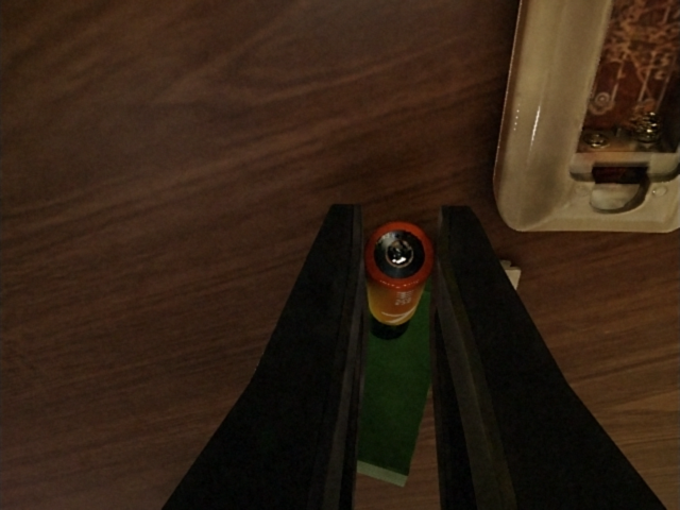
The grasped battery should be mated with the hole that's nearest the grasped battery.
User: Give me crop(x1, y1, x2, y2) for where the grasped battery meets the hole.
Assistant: crop(280, 160, 550, 430)
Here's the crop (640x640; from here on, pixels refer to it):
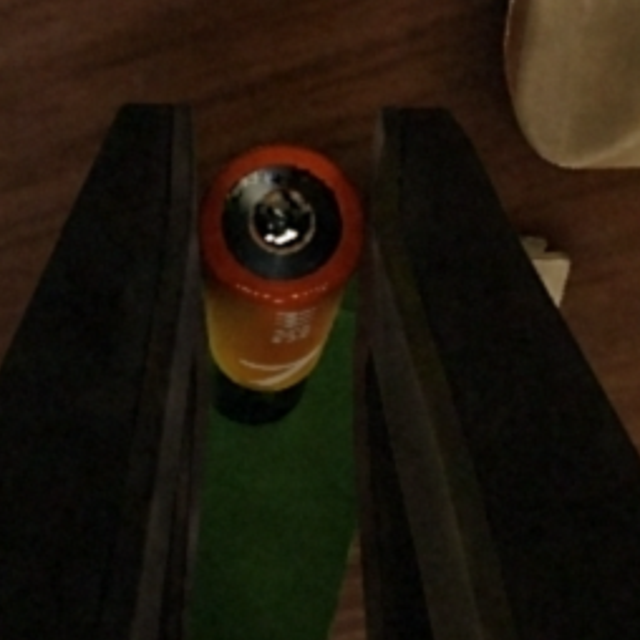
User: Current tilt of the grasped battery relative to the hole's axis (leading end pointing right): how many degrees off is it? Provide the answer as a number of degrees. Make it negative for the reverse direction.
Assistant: -1
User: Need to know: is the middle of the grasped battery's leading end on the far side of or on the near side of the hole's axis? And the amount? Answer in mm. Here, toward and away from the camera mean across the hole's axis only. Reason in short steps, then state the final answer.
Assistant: Leading end at (265, 335), hole at (253, 373)
Gap along the axis ≈ 18.4 mm
Pushed straight in, it lands at (262, 400)
Its miss has a component of 26.6 px to the near side
Scale that way ≈ 9.36 px/mm
Offset = 26.6 / 9.36 = 2.8 mm
Answer: 2.8 mm to the near side
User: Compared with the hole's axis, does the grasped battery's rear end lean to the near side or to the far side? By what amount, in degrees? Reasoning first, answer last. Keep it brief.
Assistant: If it were straight, the grasped battery would be seen about 21° from end-on
It's seen about 9° from end-on
Its rear end leans 21 - 9 = 12° to the near side, so its leading end points to the far side
Answer: 12° to the near side
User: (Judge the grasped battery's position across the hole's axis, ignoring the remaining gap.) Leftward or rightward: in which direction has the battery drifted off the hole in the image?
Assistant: Rightward
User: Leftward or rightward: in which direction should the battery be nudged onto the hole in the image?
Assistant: Leftward
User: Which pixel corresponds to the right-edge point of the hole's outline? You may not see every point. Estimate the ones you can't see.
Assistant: (307, 375)
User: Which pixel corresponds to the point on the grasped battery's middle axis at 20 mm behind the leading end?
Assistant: (271, 293)
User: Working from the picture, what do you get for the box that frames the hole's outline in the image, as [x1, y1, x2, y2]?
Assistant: [200, 323, 307, 425]
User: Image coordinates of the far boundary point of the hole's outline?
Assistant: (255, 323)
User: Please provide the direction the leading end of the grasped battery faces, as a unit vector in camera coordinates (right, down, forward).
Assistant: [0.06, 0.24, 0.97]
